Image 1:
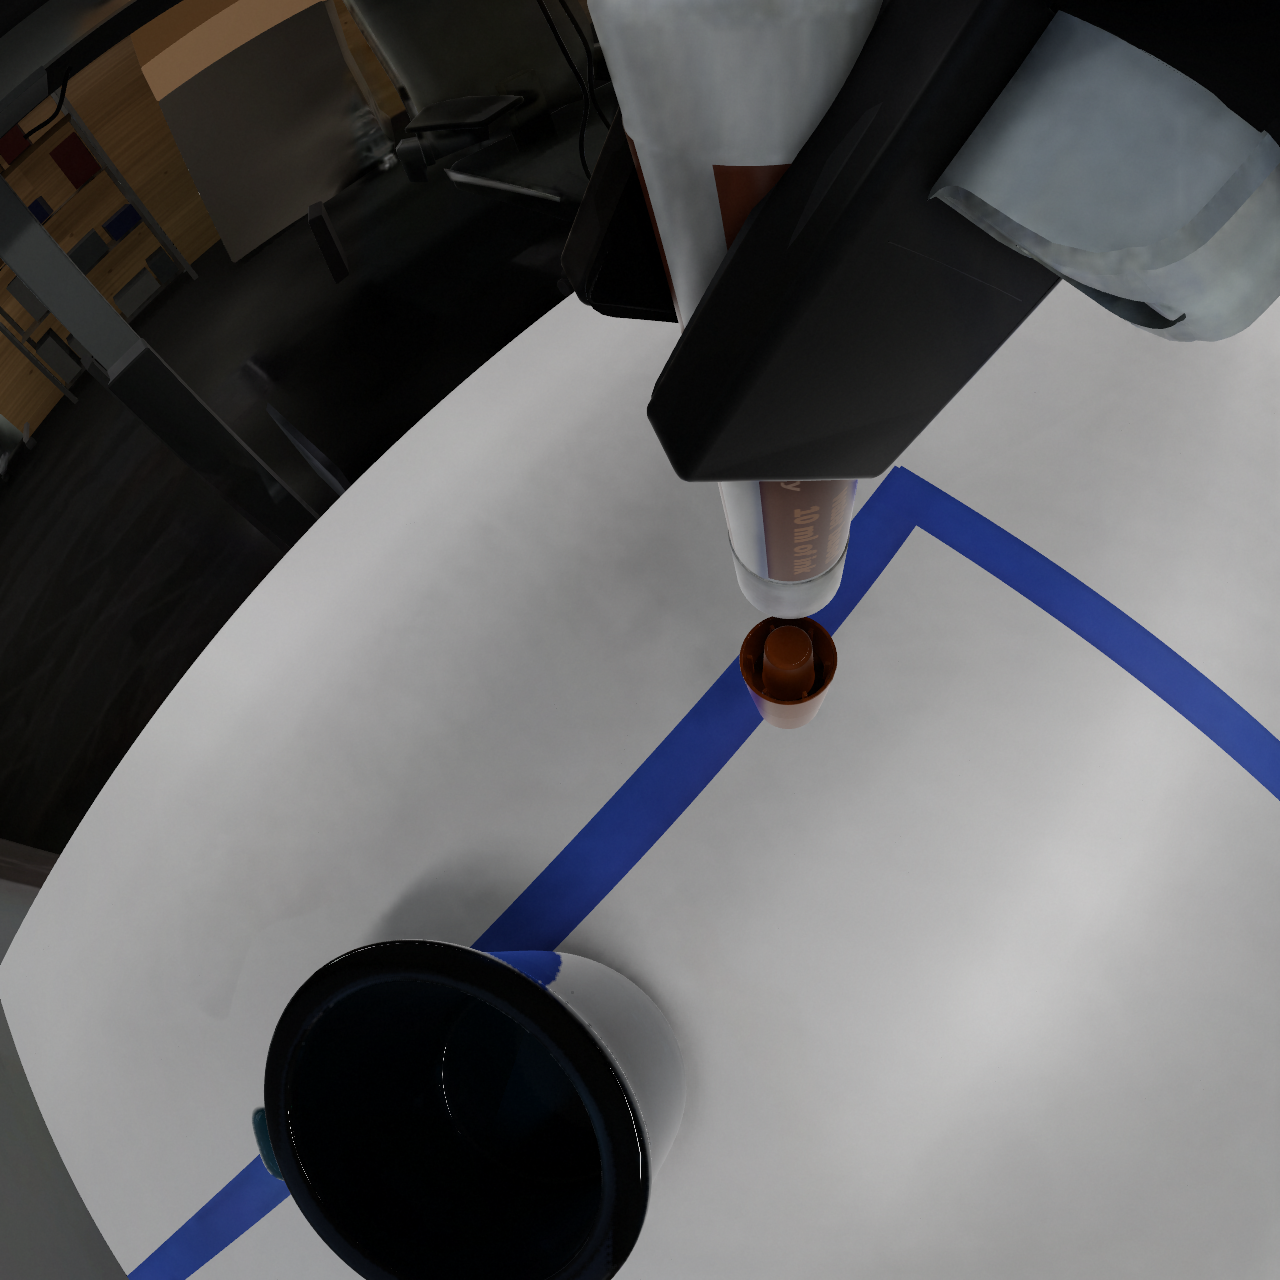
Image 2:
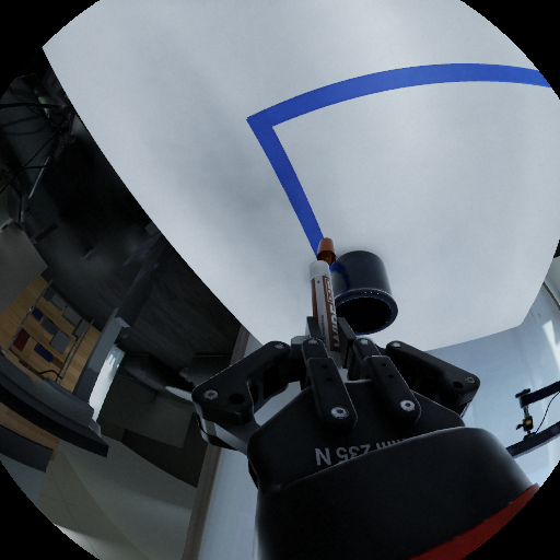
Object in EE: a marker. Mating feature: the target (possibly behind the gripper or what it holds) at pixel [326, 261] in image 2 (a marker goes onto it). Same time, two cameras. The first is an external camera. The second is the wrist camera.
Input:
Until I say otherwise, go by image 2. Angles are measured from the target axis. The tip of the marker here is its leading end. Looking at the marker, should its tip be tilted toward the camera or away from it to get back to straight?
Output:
away
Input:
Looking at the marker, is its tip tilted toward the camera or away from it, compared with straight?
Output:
toward
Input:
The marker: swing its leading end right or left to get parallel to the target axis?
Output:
Right
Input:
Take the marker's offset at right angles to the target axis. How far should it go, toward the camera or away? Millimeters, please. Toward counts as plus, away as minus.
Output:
-4.7 mm
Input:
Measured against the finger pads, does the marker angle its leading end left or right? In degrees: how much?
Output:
1 degree left
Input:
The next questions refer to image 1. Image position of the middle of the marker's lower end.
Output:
(789, 569)
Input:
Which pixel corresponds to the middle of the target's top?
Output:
(788, 645)
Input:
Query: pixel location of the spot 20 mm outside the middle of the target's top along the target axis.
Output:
(787, 592)
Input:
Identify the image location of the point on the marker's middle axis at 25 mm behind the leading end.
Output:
(788, 499)
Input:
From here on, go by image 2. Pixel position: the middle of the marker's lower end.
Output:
(318, 267)
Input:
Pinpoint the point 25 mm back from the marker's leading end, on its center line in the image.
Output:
(321, 290)
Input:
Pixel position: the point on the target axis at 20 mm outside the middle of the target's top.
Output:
(326, 276)
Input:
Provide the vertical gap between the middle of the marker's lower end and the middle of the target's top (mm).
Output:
13.2
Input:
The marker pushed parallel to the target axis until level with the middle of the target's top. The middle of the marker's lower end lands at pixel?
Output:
(319, 257)
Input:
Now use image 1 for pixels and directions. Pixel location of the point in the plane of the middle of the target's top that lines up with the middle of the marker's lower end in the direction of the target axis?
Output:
(789, 605)
